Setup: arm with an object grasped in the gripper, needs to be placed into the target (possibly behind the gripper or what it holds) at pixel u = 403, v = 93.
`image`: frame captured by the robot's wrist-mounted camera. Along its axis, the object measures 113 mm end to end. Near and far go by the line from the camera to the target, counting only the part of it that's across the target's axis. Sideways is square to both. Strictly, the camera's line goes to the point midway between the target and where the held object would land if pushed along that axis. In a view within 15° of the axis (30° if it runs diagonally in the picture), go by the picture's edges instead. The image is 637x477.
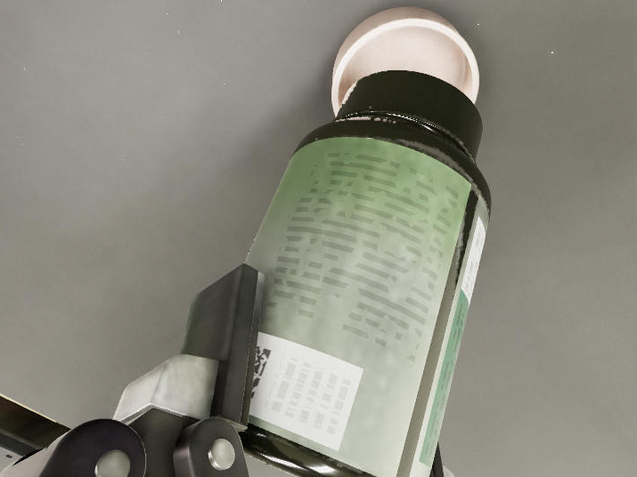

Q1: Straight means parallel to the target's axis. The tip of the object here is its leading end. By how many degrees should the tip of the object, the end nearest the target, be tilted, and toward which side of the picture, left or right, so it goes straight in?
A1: 26.6° to the left
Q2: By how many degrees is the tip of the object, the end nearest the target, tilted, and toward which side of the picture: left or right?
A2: 26.6° to the right
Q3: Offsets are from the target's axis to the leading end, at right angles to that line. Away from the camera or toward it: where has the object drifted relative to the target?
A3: Away from it
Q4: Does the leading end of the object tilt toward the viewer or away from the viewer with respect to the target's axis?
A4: Toward
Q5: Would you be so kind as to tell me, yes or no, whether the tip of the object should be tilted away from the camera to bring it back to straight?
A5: Yes
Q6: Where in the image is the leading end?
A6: (409,122)
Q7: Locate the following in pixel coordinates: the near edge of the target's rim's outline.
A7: (385,30)
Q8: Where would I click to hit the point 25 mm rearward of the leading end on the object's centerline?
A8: (389,181)
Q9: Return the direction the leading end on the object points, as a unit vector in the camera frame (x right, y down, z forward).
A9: [0.36, -0.85, 0.39]
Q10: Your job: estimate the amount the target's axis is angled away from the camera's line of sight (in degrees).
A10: 24.9
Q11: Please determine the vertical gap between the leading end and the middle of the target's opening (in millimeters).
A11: 19
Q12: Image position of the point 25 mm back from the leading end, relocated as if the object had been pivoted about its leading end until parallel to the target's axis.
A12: (420,159)
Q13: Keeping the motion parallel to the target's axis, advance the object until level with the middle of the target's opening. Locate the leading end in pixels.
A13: (403,99)
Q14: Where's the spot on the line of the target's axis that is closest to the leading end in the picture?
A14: (410,116)
